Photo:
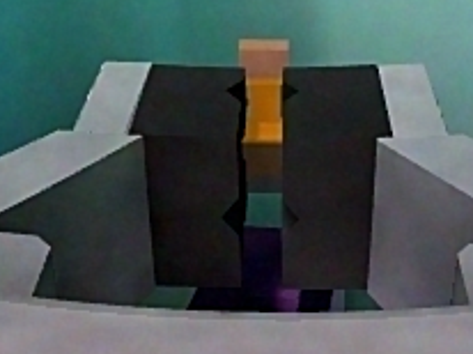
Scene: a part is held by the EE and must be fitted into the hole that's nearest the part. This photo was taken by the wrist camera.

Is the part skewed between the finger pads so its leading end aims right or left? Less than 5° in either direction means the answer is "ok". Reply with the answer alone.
ok
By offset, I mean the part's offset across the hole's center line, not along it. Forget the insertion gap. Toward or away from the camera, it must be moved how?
Toward the camera
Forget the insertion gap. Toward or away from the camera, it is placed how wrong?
Too far away from the camera
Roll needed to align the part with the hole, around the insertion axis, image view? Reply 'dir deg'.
cw 8
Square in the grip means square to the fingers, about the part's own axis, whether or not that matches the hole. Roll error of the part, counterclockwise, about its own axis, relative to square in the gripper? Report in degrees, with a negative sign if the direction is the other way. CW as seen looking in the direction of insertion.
0
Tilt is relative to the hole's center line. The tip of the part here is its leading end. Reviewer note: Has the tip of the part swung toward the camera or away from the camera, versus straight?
The tip has swung 12° away from the camera.
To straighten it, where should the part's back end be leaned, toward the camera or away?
It should be leaned away from the camera.
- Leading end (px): (264, 181)
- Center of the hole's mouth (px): (269, 309)
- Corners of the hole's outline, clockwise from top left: (247, 295), (299, 299), (293, 323), (238, 319)
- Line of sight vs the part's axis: 51°
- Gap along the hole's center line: 13.5 mm
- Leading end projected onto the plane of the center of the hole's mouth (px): (267, 281)
